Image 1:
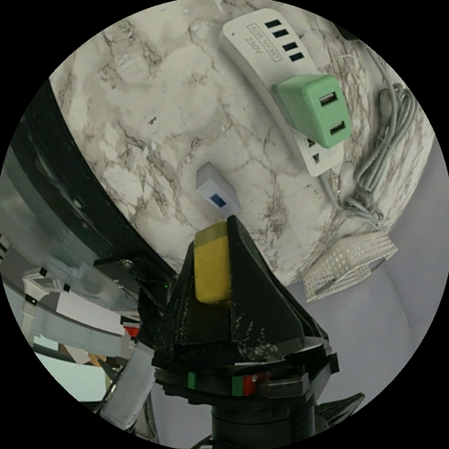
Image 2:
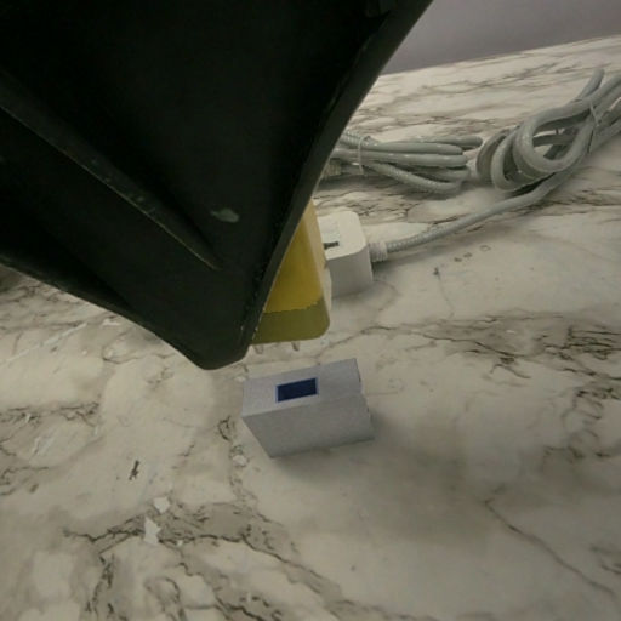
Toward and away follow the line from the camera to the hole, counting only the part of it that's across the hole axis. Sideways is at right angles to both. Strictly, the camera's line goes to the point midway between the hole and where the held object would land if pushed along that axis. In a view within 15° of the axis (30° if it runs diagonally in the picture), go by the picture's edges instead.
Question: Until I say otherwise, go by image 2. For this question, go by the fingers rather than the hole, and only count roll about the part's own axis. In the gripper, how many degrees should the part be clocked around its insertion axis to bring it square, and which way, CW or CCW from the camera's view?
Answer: 9° CCW

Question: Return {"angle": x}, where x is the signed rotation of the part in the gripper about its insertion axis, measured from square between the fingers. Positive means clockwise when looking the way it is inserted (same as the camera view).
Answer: {"angle": 9}

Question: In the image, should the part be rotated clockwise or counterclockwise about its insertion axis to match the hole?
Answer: counterclockwise

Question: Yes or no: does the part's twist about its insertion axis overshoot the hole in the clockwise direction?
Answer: Yes

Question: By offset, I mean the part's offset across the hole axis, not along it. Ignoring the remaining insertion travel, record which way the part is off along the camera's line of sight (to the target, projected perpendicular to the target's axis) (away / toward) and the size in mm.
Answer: Toward, 1.8 mm
